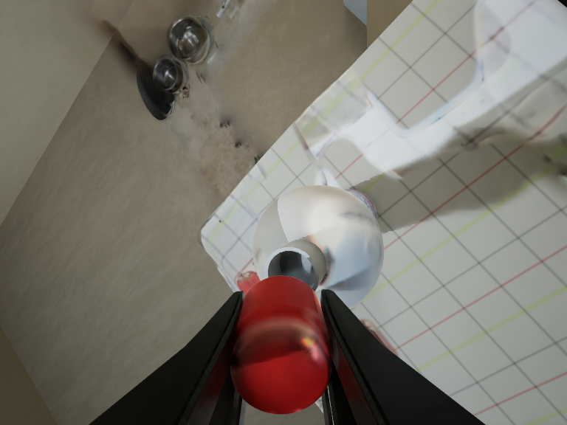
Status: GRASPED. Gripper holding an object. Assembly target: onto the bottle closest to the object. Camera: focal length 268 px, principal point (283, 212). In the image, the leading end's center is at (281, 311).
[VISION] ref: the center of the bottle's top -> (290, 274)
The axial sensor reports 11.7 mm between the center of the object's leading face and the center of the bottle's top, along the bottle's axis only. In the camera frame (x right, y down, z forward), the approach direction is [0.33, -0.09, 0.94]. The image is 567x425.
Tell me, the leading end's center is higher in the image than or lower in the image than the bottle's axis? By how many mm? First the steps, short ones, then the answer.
Leading end at (281, 311), bottle at (290, 274)
Gap along the axis ≈ 11.7 mm
Pushed straight on, it lands at (291, 298)
Its miss has a component of 23.8 px toward the bottom of the picture
Scale that way ≈ 2.46 px/mm
Offset = 23.8 / 2.46 = 9.7 mm
=> lower, 9.7 mm
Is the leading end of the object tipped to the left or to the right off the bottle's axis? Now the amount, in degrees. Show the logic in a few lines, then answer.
Leading end at (281, 311)
30 mm back along its center line: (281, 375)
If it were straight, that would be at (240, 363)
The difference has a component of 38.5 px to the right
At about 3.82 px/mm, that's 38.5 / 3.82 = 10.1 mm
Its tail end leans asin(10.1 / 30) = 20° that way, so its leading end points to the left
=> left, 20°
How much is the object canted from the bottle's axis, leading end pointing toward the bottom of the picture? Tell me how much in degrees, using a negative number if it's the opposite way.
-4
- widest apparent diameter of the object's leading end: 79 px
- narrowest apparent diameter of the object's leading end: 73 px
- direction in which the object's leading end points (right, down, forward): [-0.01, -0.16, 0.99]
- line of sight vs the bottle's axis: 25°
